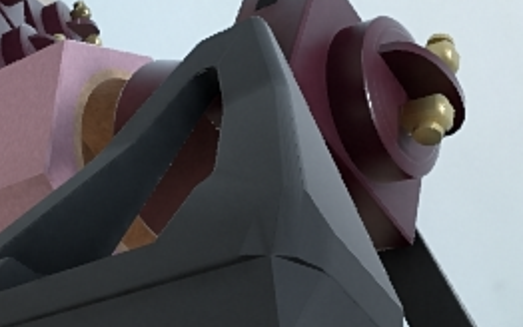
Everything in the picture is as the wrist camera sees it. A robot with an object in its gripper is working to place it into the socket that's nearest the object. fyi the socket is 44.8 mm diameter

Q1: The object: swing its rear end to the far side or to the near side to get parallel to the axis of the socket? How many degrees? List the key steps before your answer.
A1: If it were straight, the object would be seen about 61° from end-on
It's seen about 51° from end-on
Its rear end leans 61 - 51 = 10° to the near side, so its leading end points to the far side
Answer: far side, 10 degrees

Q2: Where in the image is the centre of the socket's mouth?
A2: x=144, y=169

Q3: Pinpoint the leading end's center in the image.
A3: x=183, y=154

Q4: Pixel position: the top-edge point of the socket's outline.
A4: x=112, y=78

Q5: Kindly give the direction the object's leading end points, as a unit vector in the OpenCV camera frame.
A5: [-0.76, 0.20, 0.62]

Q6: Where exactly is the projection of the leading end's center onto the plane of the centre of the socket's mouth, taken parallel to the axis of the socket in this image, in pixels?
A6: x=143, y=168

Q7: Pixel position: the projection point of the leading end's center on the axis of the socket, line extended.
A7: x=183, y=155
